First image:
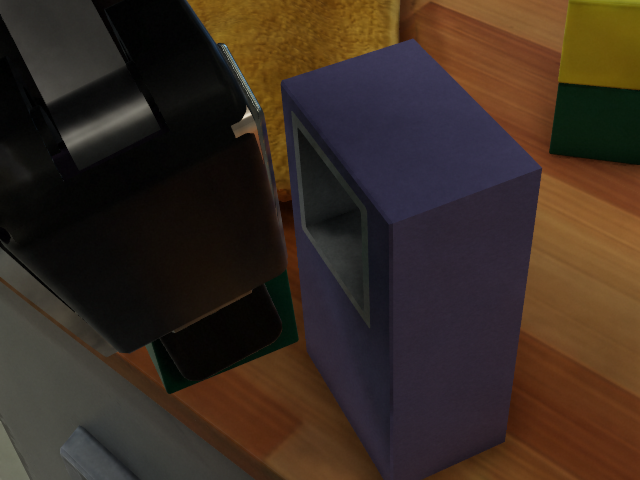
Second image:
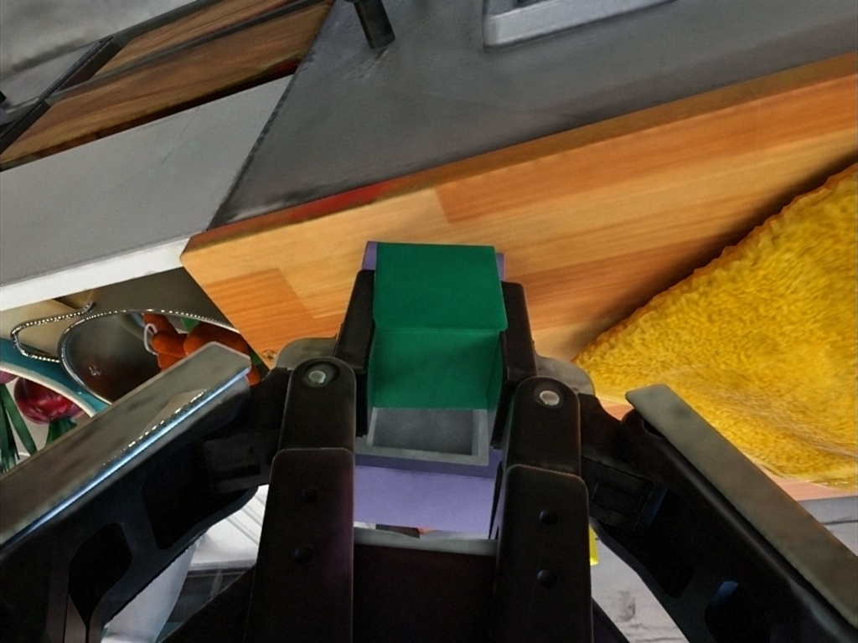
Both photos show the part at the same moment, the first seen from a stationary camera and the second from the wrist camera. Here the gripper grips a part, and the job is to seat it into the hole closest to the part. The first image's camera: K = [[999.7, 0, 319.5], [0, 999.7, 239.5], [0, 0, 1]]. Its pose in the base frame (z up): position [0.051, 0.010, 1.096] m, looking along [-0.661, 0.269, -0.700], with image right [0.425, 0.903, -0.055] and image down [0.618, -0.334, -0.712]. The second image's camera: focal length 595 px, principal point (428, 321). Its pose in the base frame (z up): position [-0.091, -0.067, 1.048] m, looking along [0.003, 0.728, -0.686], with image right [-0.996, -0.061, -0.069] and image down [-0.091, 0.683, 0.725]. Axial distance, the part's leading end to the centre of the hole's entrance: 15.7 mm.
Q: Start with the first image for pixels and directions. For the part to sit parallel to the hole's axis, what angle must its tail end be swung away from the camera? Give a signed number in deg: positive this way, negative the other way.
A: -0.6
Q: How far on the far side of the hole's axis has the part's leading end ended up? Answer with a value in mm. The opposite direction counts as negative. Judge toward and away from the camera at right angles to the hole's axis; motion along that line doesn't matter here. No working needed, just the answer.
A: 1.3
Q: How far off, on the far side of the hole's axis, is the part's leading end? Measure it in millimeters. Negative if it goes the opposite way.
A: 1.3
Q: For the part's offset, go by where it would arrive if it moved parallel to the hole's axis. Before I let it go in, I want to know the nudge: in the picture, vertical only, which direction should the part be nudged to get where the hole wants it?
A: Up
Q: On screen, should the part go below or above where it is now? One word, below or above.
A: above
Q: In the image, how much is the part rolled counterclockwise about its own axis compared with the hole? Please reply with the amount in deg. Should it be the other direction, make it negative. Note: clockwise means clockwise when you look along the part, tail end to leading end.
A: 5.6
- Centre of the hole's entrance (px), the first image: (330, 219)
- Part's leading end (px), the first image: (263, 250)
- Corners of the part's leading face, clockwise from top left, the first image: (227, 159), (281, 235), (300, 342), (248, 262)
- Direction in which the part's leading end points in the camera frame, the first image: [0.90, -0.35, 0.26]
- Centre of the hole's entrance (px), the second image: (426, 404)
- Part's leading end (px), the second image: (430, 364)
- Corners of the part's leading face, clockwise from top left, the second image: (376, 323), (480, 325), (490, 410), (372, 409)
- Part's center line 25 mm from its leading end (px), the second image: (437, 295)
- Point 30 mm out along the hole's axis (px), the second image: (433, 333)
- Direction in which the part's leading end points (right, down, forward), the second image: [-0.06, 0.70, 0.72]
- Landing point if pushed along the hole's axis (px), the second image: (427, 399)
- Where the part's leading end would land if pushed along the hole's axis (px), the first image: (331, 225)
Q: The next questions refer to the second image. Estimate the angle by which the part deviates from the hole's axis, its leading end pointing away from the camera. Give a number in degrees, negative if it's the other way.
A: -1.0
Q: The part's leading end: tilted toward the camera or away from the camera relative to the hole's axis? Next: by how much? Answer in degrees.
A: Toward, 1.0°
